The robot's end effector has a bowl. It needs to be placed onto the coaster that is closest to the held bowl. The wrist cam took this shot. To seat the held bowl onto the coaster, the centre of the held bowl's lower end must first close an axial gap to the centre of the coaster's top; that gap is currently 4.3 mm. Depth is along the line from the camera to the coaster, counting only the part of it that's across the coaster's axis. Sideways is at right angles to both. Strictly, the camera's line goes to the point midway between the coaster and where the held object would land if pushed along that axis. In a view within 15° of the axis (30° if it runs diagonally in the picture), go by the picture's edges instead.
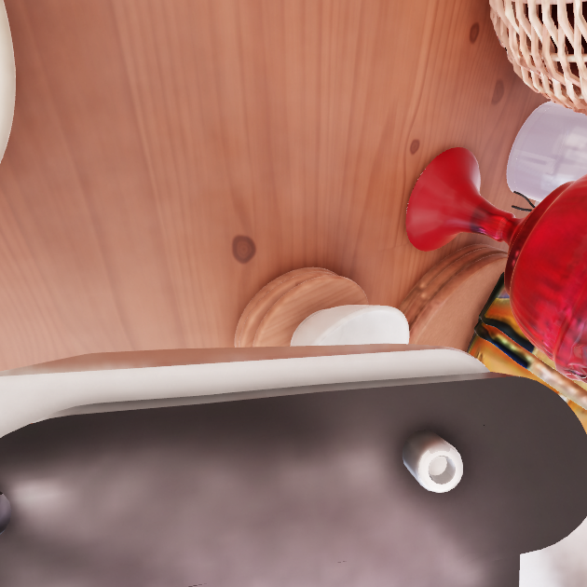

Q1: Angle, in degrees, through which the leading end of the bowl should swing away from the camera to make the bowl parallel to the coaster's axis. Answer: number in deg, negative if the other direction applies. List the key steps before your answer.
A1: If it were straight, the bowl would be seen about 50° from end-on
It's seen about 51° from end-on
Its rear end leans 51 - 50 = 1° away from the camera, so its leading end points toward the camera
Answer: 1
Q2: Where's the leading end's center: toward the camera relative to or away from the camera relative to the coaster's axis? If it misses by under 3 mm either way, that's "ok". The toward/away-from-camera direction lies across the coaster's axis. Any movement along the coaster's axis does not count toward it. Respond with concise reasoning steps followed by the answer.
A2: Leading end at (317, 335), coaster at (318, 338)
Gap along the axis ≈ 4.3 mm
Pushed straight on, it lands at (314, 331)
Its miss has a component of 7.2 px toward the camera
Scale that way ≈ 0.99 px/mm
Offset = 7.2 / 0.99 = 7.3 mm
Answer: Toward
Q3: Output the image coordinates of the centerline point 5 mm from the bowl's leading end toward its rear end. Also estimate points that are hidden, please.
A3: (322, 340)
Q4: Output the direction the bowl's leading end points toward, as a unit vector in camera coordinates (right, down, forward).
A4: [-0.60, -0.49, 0.64]
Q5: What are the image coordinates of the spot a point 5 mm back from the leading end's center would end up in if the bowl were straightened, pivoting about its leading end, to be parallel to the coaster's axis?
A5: (322, 339)
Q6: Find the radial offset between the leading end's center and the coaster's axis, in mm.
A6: 7.4 mm
